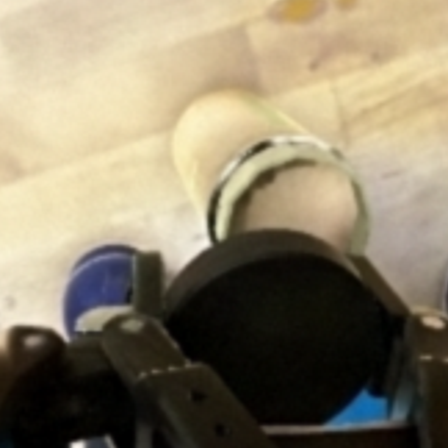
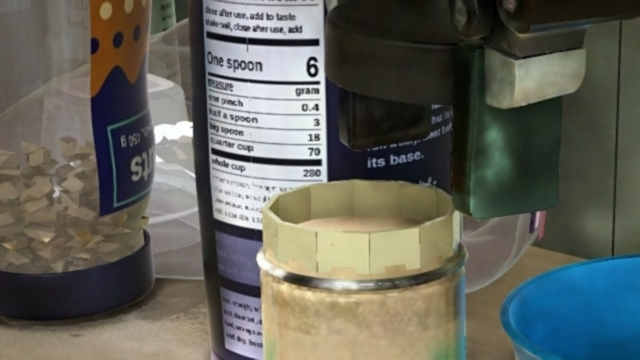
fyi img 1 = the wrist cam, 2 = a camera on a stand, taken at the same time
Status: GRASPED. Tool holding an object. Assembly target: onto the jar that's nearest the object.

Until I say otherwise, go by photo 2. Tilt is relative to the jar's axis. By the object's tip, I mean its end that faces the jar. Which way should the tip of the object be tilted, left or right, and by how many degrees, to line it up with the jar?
Right, 3 degrees
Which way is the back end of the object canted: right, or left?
It's canted right.
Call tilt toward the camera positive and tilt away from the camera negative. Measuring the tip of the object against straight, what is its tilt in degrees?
-3°
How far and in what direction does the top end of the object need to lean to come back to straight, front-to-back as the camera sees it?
3° away from the camera
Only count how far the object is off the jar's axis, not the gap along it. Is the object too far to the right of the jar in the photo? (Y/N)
Y
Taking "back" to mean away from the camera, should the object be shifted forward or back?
back
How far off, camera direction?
9 mm too close to the camera.
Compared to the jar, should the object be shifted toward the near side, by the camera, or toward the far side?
Toward the far side, 9 mm.
